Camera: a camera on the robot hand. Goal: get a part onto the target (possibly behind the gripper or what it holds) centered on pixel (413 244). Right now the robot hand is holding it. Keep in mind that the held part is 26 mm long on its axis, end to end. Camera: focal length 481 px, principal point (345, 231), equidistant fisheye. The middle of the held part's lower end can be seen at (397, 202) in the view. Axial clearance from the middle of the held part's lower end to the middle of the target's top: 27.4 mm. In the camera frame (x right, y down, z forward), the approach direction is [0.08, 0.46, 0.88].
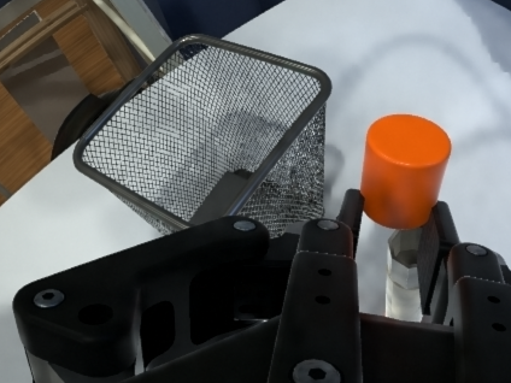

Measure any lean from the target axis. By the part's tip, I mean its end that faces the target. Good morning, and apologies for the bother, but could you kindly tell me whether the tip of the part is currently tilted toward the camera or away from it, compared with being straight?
Toward

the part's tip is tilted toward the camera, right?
yes

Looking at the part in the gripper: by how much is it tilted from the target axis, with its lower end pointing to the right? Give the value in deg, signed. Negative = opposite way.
-6

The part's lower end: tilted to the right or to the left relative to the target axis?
Left

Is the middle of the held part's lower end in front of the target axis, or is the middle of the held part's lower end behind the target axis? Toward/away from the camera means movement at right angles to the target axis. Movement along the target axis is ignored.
Behind

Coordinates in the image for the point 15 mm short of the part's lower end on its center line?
(404, 167)

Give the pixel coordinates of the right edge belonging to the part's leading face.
(434, 208)

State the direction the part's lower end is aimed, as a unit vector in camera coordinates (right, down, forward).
[-0.06, 0.66, 0.75]

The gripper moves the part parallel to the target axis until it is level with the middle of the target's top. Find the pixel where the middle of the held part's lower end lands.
(395, 241)

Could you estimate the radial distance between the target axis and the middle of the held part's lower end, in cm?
0.67
